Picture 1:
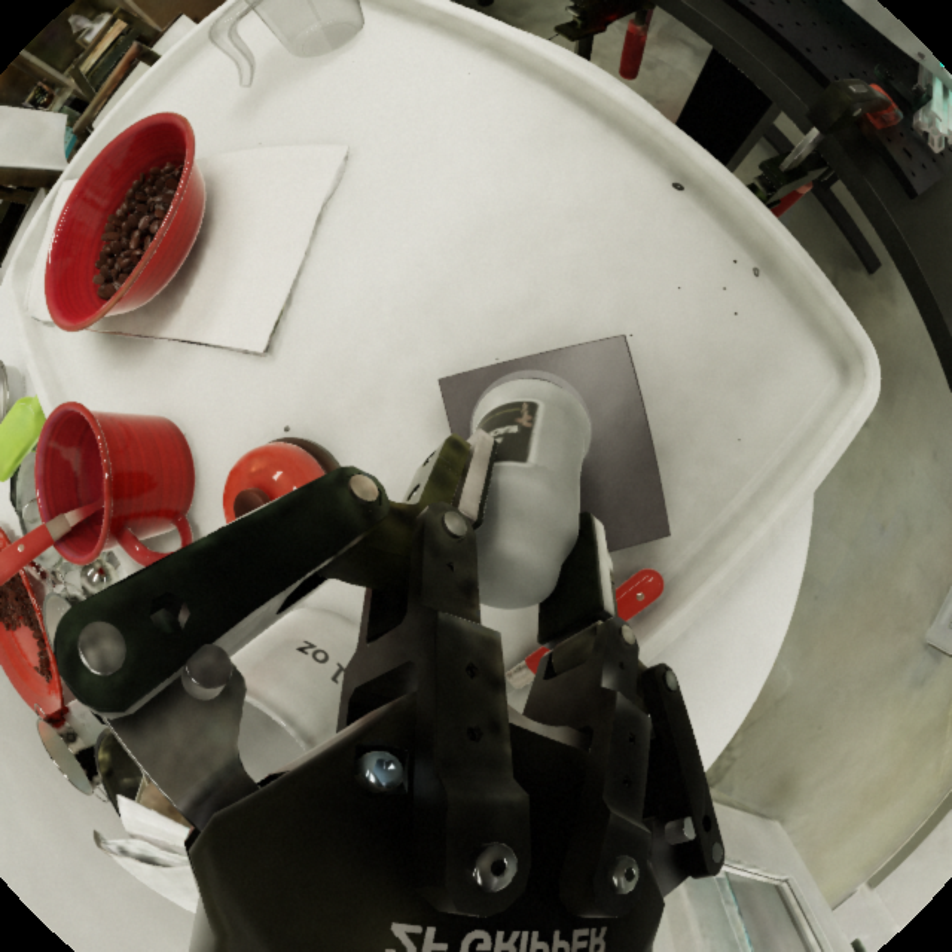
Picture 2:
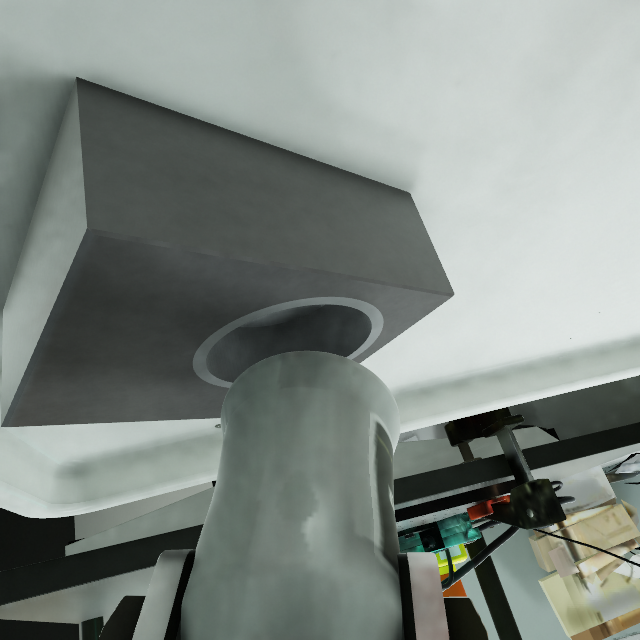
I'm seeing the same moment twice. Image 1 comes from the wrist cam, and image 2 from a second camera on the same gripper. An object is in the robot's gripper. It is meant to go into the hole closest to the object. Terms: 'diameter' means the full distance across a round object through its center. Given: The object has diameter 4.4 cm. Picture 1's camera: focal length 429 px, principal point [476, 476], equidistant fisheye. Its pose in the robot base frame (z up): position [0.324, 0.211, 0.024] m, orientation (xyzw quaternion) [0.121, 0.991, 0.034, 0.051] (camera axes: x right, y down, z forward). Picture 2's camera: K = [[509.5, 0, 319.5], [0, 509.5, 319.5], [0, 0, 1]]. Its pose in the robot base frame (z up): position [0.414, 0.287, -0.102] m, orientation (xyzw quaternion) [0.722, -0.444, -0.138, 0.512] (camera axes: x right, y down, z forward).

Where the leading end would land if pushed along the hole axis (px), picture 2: [291, 347]
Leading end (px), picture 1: [531, 430]
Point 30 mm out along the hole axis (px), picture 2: [319, 458]
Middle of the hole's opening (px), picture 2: [291, 349]
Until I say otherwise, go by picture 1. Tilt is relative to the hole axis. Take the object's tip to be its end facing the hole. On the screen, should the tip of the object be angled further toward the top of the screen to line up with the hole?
No
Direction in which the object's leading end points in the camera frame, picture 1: [0.21, -0.63, 0.75]
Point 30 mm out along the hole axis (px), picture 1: [534, 428]
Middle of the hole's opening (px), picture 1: [531, 430]
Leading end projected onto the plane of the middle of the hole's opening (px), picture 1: [529, 431]
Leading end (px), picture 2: [310, 420]
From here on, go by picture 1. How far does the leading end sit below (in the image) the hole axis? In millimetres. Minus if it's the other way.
0
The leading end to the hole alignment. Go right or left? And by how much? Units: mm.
1 mm right
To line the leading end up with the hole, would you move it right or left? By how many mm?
1 mm right
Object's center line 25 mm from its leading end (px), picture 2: [303, 503]
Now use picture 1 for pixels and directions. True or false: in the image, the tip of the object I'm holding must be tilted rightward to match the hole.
False
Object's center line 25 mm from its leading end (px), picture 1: [523, 472]
